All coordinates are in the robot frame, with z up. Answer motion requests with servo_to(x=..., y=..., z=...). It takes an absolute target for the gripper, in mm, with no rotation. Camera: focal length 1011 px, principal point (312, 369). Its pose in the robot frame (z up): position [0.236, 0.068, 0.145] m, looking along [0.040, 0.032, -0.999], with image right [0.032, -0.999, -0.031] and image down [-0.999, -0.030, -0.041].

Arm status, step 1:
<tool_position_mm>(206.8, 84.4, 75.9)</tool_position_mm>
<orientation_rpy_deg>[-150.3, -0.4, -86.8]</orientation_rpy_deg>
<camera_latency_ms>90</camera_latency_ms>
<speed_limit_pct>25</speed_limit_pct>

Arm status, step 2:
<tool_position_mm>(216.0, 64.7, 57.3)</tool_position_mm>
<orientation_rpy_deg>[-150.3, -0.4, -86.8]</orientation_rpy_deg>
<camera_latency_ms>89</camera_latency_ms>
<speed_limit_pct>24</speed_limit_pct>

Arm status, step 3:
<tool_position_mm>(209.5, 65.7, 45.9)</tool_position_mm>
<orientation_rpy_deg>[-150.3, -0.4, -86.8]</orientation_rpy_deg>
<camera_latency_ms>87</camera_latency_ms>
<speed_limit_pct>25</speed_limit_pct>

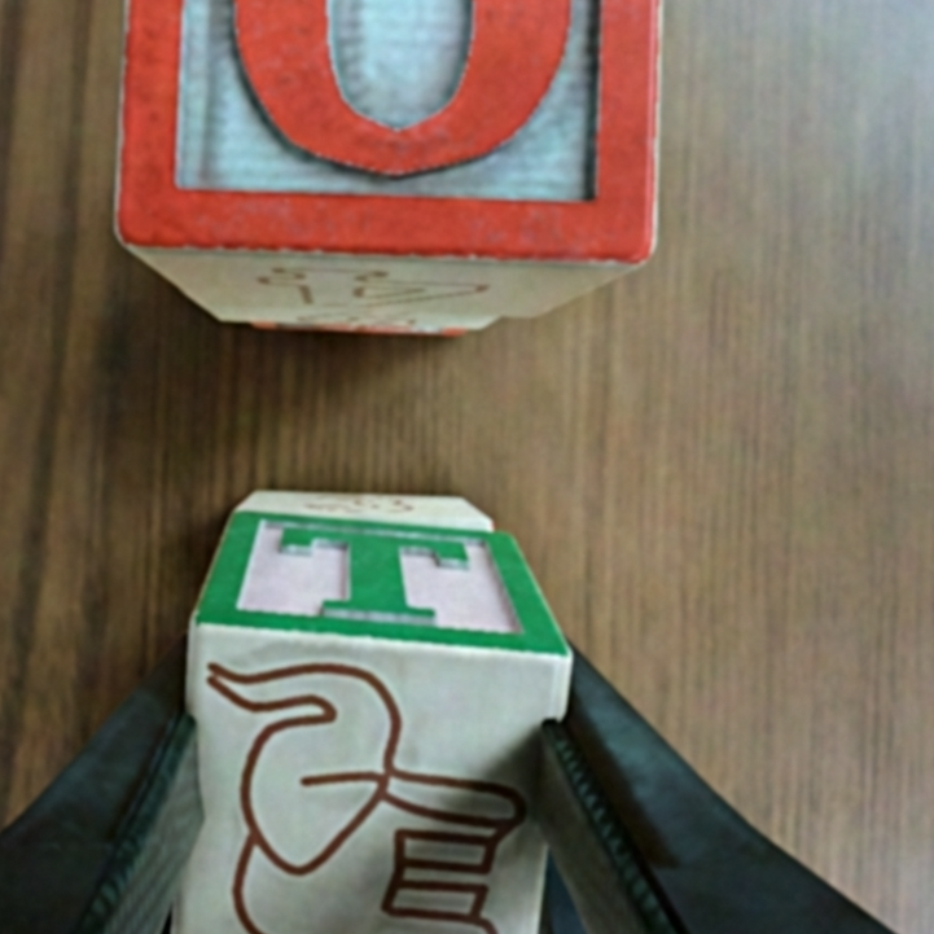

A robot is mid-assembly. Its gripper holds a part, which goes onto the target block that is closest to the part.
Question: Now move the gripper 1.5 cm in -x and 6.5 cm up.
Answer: servo_to(x=194.5, y=65.7, z=110.9)
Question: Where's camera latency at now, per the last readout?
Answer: 87 ms
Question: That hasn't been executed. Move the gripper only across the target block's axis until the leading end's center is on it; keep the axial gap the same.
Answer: servo_to(x=208.7, y=65.8, z=45.9)
